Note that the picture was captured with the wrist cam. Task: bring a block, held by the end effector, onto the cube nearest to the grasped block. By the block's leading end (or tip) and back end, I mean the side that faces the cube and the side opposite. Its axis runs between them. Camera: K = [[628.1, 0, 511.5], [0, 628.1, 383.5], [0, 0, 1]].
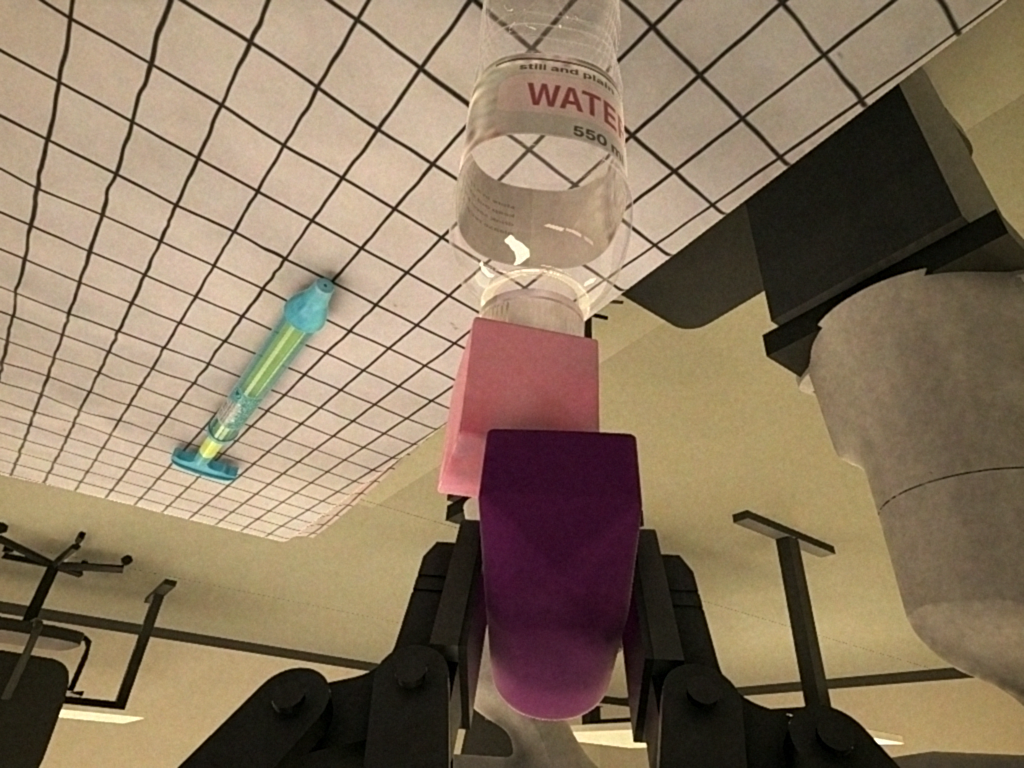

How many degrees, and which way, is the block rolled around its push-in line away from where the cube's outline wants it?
15.3° counterclockwise.
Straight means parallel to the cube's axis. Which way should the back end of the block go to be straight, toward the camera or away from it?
Away from the camera, by 12.6°.
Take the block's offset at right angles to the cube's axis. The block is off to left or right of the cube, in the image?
Right
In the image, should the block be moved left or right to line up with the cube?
Left
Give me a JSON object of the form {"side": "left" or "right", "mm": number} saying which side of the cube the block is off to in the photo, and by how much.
{"side": "right", "mm": 11}
